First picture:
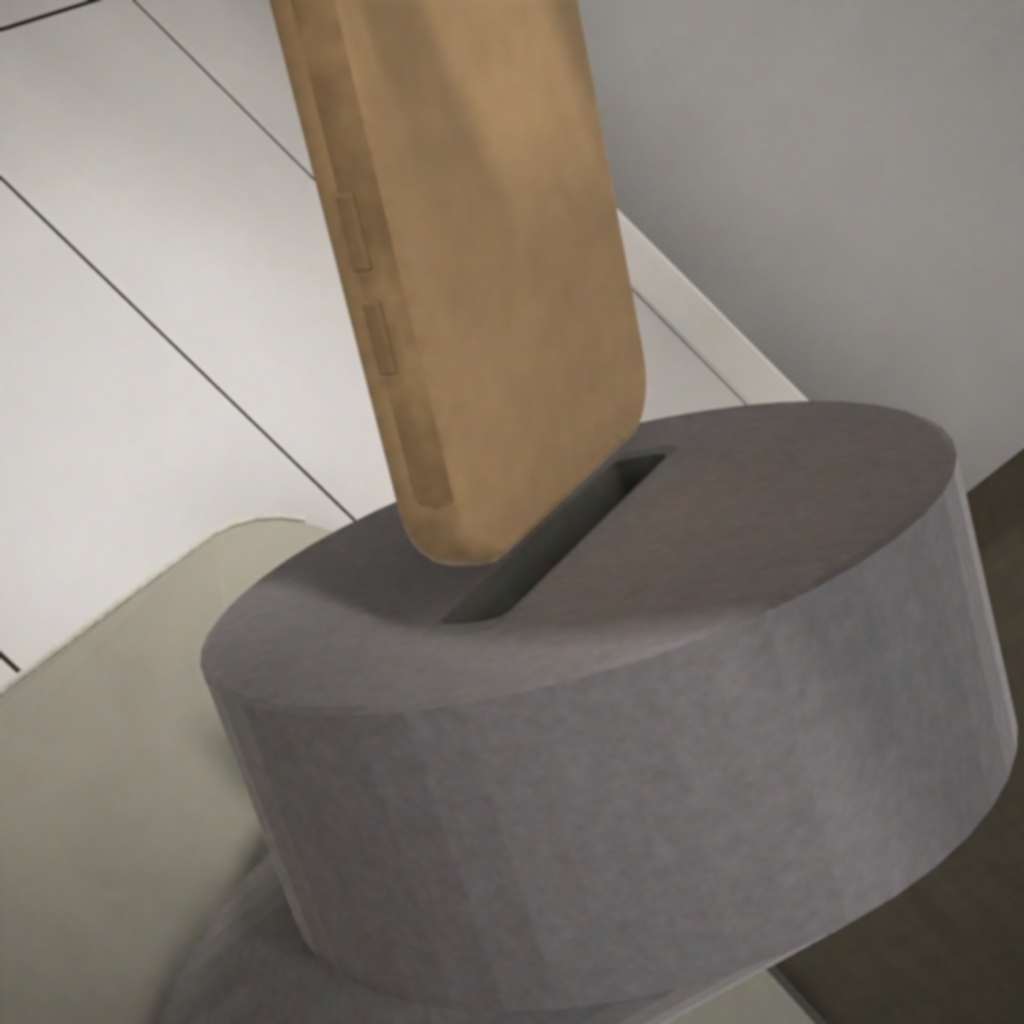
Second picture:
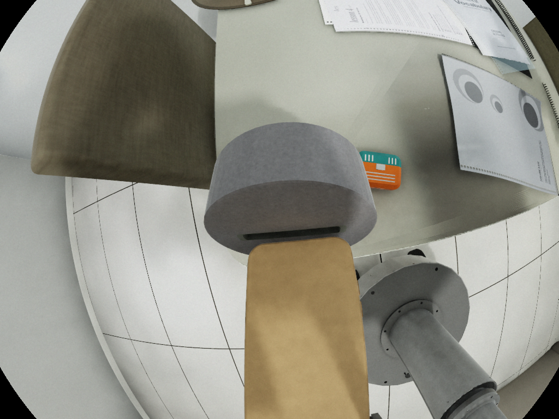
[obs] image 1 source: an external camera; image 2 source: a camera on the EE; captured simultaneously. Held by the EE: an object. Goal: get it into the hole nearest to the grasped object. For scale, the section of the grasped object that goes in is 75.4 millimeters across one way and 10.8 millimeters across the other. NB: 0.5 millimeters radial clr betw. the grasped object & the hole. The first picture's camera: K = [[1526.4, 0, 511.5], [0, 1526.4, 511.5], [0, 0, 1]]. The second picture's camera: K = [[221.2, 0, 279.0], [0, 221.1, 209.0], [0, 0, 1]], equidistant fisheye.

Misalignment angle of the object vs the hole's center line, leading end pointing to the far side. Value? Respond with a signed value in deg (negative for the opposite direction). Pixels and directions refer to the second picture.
6

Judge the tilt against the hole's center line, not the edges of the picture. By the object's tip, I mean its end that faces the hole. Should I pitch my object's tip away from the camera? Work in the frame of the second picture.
No.

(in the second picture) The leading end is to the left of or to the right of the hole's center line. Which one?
right

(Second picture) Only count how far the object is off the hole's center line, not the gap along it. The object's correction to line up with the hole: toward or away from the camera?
Away

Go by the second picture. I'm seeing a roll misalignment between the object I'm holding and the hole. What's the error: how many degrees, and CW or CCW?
2° CW

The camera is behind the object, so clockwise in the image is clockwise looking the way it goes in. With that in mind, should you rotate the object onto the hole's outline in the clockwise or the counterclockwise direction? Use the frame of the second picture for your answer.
Rotate it in the counterclockwise direction.
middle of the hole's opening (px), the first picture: (566, 529)
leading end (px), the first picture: (550, 496)
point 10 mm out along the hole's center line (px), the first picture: (550, 476)
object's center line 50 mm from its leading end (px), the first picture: (486, 204)
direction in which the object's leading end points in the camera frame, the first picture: [0.21, 0.92, 0.34]
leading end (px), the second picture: (298, 242)
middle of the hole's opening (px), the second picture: (290, 233)
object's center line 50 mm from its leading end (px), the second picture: (302, 308)
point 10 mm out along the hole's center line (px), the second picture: (291, 245)
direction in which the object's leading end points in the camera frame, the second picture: [-0.02, -0.81, 0.59]
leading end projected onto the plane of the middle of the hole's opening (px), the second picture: (298, 232)
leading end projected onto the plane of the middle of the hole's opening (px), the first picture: (563, 541)
